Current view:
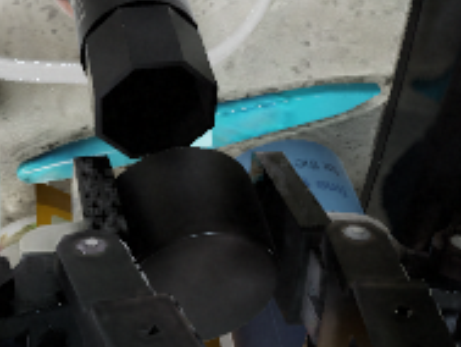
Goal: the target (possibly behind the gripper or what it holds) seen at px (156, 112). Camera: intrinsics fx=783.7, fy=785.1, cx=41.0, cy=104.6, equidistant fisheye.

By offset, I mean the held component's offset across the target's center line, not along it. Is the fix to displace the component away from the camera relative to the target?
No
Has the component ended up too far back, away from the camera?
Yes
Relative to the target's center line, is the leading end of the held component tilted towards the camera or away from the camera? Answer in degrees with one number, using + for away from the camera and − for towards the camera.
6
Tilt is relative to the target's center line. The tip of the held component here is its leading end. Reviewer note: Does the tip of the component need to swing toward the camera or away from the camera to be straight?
The tip needs to swing 6° toward the camera.
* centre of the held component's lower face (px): (177, 207)
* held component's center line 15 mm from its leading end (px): (189, 255)
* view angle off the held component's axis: 42 degrees
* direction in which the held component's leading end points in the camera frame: [-0.03, -0.55, 0.83]
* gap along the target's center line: 14.7 mm
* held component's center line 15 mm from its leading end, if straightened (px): (189, 260)
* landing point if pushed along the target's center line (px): (167, 161)
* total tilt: 6 degrees
